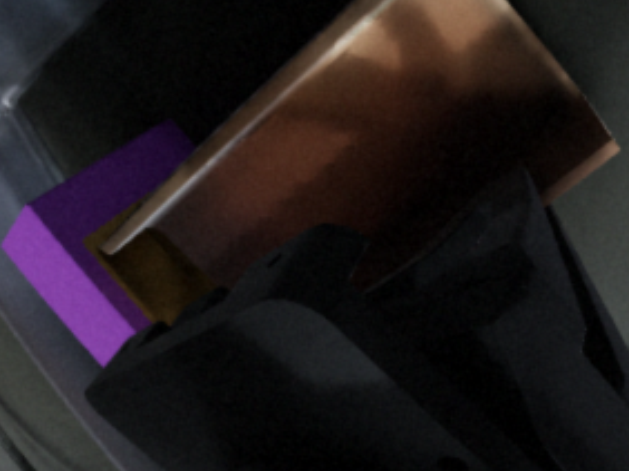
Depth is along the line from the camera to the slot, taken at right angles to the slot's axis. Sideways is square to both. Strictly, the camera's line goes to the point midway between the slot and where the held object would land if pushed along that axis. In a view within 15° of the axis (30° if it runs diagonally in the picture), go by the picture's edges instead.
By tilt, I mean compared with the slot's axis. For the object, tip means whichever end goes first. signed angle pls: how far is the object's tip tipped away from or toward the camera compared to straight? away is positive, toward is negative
-12°
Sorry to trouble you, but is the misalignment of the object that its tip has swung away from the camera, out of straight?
No
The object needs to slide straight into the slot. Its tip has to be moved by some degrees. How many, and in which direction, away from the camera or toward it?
12 degrees, away from the camera.
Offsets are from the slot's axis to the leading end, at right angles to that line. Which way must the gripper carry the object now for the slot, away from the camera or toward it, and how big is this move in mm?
Away from the camera, 5.2 mm.
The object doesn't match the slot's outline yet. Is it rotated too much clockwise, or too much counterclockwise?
It's rotated too much counterclockwise.
